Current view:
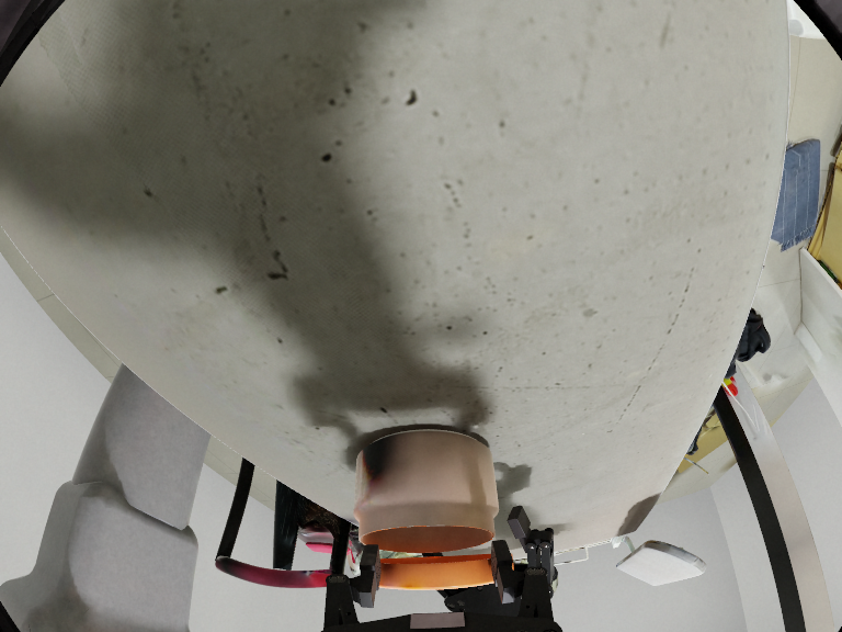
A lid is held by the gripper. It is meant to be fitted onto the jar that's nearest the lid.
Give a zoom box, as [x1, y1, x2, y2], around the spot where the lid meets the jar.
[240, 312, 560, 632]
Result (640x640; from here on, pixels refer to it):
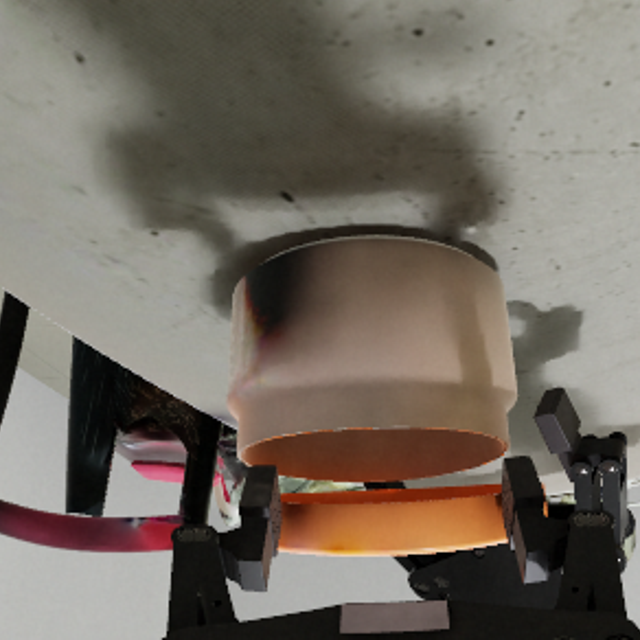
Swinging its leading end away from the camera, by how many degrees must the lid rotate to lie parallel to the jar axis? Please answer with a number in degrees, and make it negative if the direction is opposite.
+12
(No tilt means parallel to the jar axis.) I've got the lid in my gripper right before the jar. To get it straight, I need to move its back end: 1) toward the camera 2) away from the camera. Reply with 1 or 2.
1
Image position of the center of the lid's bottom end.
[394, 495]
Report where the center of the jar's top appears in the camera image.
[373, 458]
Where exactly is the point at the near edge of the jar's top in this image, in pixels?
[370, 426]
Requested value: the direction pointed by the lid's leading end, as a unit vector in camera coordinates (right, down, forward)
[-0.03, -0.84, 0.55]
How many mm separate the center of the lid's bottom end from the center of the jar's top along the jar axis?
12.0 mm
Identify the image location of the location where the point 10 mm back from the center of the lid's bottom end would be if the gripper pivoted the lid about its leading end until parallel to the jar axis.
[395, 526]
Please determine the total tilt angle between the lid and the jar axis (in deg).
12
